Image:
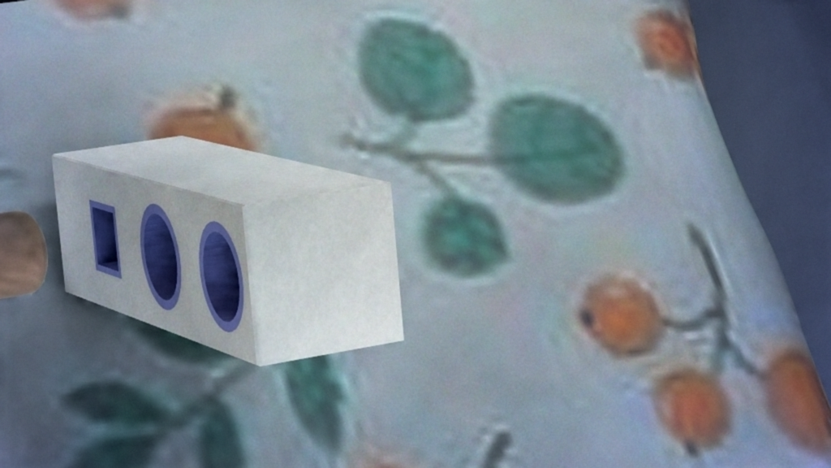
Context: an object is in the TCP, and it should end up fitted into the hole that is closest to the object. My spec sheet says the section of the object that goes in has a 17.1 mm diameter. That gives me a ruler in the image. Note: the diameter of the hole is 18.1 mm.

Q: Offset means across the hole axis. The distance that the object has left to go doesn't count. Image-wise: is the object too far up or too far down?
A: Too far up
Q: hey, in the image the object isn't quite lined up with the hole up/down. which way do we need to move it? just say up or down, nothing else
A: down
